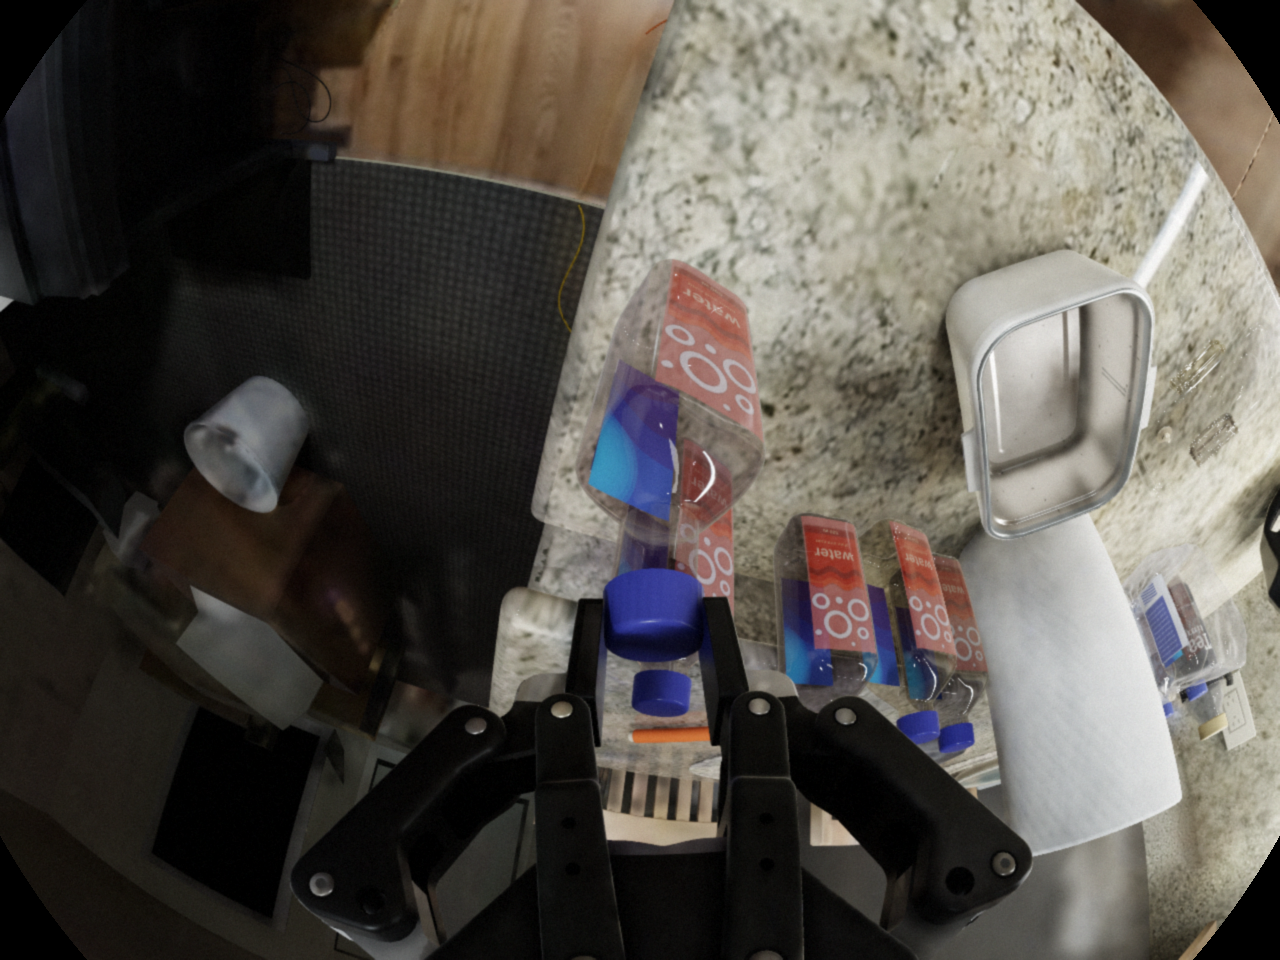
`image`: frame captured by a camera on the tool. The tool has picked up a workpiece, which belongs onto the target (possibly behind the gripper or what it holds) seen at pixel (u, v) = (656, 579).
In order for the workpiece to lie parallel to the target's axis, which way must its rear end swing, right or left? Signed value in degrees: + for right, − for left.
-6
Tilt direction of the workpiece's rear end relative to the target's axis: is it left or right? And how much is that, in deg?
right, 6 degrees
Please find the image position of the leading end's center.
[653, 595]
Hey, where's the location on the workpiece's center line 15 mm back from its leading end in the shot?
[654, 639]
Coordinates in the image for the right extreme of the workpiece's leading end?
[704, 595]
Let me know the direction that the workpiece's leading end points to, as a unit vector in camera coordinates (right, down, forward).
[0.00, -0.74, 0.67]
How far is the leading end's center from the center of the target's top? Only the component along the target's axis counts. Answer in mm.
6 mm
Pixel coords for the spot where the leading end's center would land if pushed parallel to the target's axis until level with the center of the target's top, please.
[655, 579]
